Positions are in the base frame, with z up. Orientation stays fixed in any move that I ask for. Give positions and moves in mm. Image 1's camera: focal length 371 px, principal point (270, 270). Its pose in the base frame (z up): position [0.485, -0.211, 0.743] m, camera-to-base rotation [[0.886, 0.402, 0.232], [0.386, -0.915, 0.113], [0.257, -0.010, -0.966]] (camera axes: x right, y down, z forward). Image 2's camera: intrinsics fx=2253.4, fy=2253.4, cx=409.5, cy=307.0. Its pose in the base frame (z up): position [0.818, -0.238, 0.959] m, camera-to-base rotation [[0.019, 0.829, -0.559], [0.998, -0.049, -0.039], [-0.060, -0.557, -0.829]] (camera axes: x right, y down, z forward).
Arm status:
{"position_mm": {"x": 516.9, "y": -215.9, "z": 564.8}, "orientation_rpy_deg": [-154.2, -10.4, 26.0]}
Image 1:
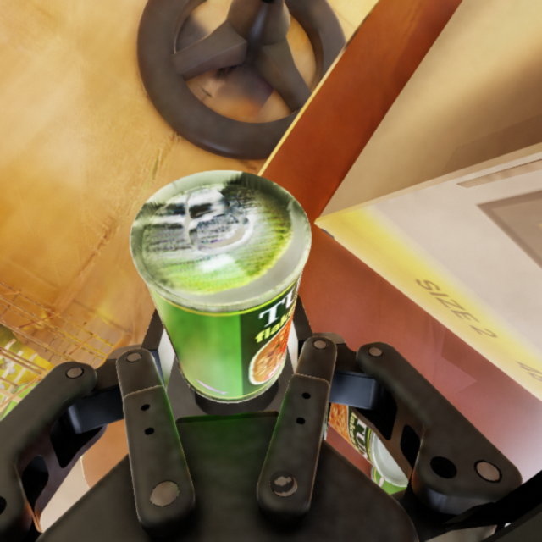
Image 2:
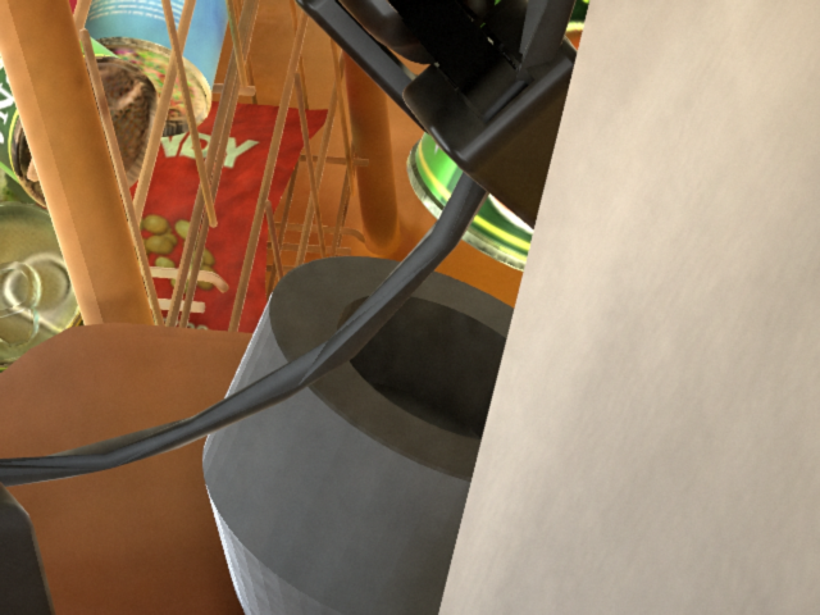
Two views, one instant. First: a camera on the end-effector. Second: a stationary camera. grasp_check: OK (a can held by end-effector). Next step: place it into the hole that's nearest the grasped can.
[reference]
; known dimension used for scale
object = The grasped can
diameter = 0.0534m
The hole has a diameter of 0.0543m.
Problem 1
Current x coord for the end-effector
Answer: 516.9
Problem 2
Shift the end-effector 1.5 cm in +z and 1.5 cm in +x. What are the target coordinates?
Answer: {"x": 531.9, "y": -215.9, "z": 579.8}
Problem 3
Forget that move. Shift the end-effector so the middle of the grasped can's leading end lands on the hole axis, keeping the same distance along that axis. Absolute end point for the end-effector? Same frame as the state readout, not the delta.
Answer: {"x": 515.6, "y": -214.2, "z": 563.2}
